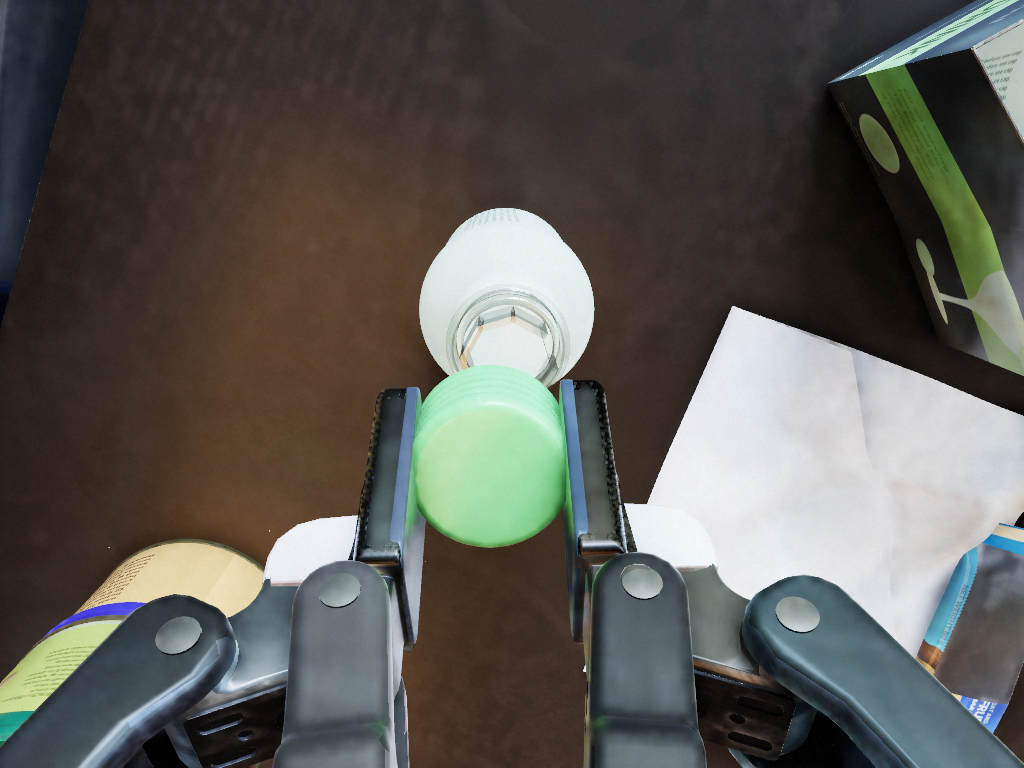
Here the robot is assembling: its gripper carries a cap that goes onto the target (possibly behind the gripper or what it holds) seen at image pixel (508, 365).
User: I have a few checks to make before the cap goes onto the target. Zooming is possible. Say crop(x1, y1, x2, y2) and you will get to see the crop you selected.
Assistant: crop(300, 200, 640, 540)
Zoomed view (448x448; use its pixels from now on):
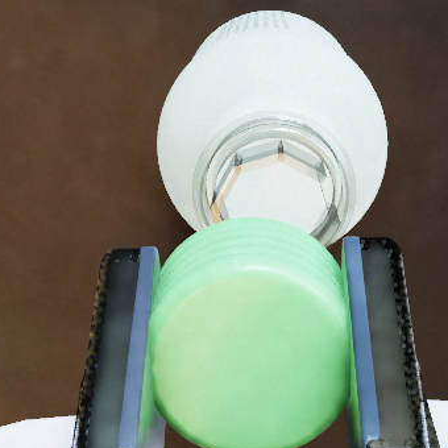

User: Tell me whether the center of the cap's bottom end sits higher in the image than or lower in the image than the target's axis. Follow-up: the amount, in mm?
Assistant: 4 mm lower

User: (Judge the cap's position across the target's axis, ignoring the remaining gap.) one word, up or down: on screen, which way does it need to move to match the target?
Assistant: up

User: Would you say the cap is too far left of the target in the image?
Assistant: Yes

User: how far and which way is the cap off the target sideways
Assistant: 3 mm left

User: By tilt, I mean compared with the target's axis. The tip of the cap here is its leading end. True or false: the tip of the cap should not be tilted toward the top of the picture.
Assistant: True

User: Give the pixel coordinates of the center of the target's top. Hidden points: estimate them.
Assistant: (275, 217)

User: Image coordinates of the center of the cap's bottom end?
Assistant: (251, 307)

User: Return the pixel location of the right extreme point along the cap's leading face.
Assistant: (350, 307)

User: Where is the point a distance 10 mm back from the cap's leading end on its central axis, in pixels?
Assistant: (250, 339)

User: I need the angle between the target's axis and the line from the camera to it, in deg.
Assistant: 13

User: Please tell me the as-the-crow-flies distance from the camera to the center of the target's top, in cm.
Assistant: 18.6 cm

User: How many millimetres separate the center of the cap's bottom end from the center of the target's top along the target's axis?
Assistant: Hard to tell when looking along the axis: about 24 to 43 mm. A look from the side would help.

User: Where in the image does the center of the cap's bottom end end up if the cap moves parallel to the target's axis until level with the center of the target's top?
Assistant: (253, 244)
